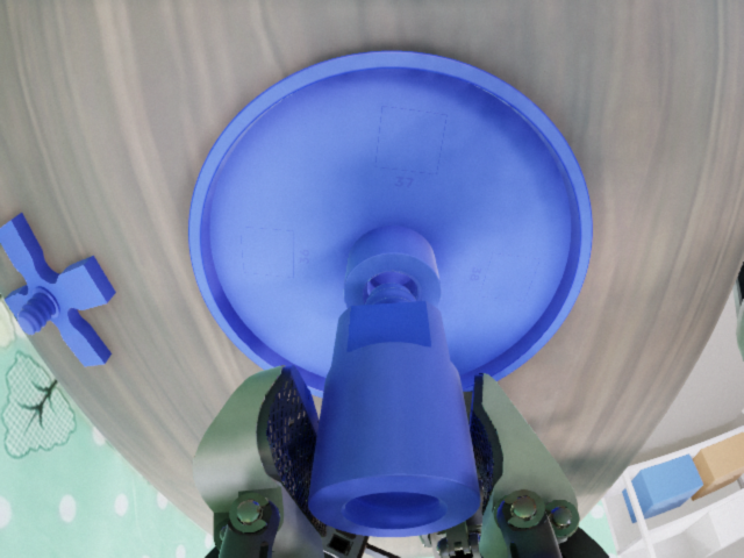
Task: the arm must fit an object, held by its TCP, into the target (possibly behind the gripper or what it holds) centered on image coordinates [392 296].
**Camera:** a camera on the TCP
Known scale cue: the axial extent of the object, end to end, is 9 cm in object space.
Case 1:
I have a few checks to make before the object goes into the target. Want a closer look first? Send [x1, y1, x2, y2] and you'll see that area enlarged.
[210, 180, 490, 460]
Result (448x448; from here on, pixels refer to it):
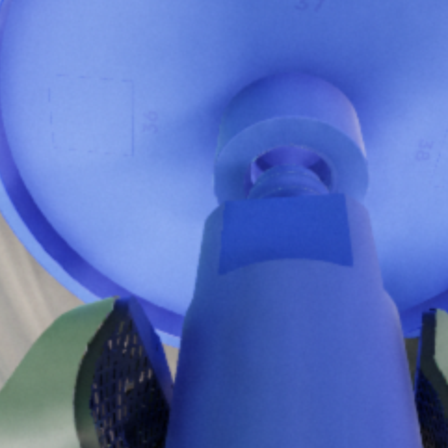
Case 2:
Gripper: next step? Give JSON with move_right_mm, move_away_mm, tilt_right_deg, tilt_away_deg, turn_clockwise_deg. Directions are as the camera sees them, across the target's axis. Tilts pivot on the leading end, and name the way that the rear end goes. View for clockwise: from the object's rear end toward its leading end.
{"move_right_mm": 0.7, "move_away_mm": 5.4, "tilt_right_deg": 0, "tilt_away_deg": 1, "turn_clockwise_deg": 0}
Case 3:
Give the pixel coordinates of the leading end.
(288, 189)
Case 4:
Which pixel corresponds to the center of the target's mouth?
(290, 185)
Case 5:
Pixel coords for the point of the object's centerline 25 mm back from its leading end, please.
(290, 254)
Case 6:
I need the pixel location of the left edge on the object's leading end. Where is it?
(254, 189)
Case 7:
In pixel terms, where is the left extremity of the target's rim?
(243, 186)
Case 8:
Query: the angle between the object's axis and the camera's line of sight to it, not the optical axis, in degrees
36
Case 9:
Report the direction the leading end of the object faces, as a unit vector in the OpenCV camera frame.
[0.02, -0.55, 0.84]
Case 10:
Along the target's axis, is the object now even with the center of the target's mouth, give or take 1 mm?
No
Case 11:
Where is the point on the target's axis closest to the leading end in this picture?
(291, 205)
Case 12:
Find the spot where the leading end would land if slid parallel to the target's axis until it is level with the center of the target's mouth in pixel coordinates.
(288, 169)
